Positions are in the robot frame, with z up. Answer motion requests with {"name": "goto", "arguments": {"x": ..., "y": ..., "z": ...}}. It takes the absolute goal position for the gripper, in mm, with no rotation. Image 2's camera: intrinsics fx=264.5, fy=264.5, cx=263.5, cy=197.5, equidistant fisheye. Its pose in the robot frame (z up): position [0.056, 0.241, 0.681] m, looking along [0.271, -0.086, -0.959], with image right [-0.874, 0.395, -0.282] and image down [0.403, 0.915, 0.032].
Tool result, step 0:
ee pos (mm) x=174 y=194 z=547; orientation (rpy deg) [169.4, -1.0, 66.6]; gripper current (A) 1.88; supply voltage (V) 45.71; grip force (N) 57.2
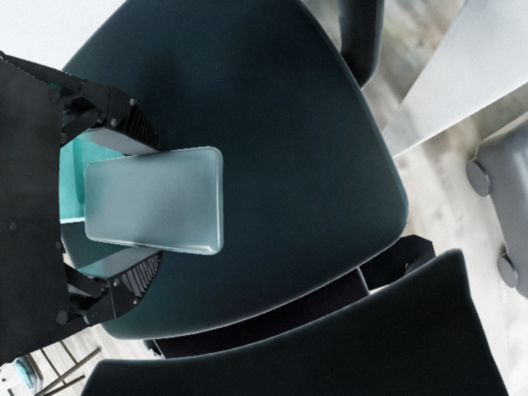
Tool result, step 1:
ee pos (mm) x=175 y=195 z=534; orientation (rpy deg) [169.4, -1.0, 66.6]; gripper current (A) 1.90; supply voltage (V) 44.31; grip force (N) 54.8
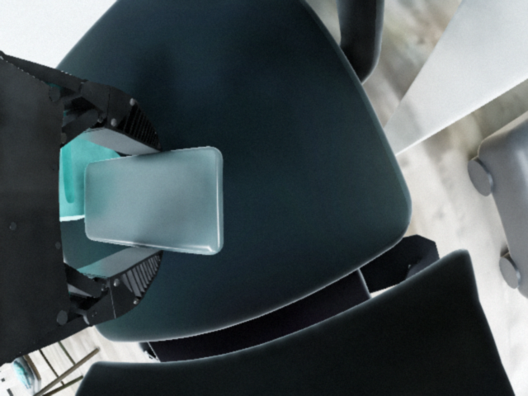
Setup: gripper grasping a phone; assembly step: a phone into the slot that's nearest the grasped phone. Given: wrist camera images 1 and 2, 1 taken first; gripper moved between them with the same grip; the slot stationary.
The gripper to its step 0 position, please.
{"name": "goto", "arguments": {"x": 174, "y": 194, "z": 547}}
